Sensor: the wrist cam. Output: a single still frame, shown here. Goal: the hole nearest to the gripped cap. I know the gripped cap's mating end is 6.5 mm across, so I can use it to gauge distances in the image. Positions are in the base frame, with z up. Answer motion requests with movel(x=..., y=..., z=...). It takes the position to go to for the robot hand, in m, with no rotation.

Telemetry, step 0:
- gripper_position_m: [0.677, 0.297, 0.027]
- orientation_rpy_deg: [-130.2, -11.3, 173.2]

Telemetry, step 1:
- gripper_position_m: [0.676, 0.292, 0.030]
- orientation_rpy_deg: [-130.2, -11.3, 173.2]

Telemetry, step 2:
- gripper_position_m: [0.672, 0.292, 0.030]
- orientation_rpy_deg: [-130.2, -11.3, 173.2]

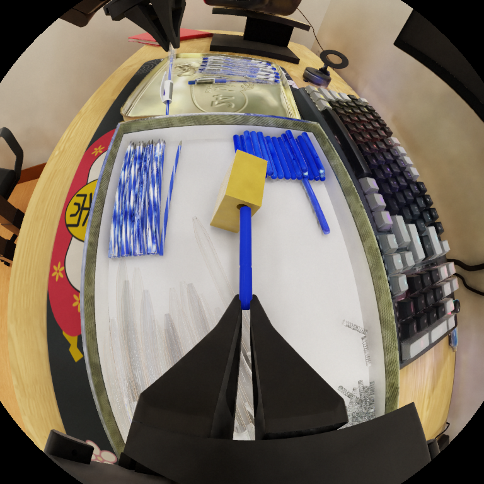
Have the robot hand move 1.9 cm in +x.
movel(x=0.691, y=0.292, z=0.030)
